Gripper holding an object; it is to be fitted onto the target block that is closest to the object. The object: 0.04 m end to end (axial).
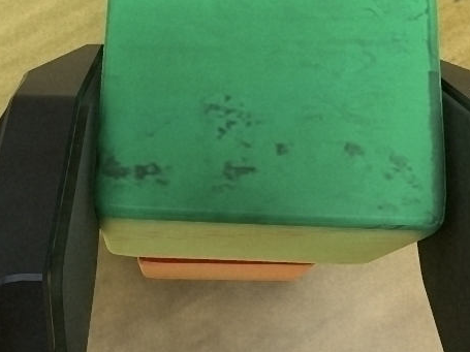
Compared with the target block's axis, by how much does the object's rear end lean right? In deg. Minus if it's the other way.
1.2
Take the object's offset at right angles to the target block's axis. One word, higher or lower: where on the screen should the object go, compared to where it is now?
higher
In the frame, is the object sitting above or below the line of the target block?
Below
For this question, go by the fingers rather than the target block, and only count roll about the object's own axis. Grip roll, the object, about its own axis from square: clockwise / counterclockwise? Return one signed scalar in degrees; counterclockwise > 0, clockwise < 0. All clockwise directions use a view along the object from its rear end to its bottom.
-1.4
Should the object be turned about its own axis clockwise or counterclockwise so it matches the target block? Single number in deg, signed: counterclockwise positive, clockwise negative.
1.2
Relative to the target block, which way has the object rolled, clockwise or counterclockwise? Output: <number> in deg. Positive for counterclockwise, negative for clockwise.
-1.2
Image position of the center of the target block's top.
[229, 172]
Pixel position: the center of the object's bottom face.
[241, 134]
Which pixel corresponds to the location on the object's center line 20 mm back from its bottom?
[255, 99]
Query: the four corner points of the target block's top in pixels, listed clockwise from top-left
[142, 85], [316, 89], [321, 265], [136, 262]
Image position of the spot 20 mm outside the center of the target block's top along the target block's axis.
[235, 153]
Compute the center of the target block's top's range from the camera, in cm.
20.3 cm
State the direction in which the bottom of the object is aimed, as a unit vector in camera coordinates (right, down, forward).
[-0.06, 0.30, 0.95]
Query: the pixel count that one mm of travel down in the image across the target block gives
4.4
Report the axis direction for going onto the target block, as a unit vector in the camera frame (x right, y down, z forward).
[-0.04, 0.31, 0.95]
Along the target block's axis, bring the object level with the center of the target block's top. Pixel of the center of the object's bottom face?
[222, 198]
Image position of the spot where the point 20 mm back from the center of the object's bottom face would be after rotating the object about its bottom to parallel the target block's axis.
[252, 99]
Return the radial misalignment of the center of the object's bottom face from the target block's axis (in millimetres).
6.1
